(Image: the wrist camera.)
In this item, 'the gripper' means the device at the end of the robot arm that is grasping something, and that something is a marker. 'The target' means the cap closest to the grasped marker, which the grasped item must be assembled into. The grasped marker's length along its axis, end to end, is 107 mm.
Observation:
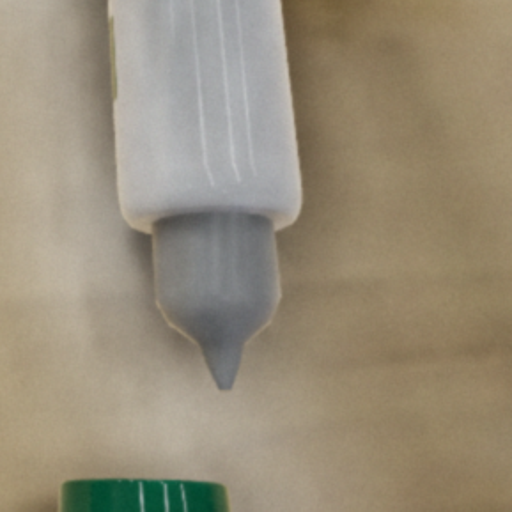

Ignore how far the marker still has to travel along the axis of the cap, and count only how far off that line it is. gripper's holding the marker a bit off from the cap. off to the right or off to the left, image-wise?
to the right

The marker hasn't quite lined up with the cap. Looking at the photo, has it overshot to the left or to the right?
It has overshot to the right.

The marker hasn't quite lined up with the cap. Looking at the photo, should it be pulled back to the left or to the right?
It should be pulled back to the left.
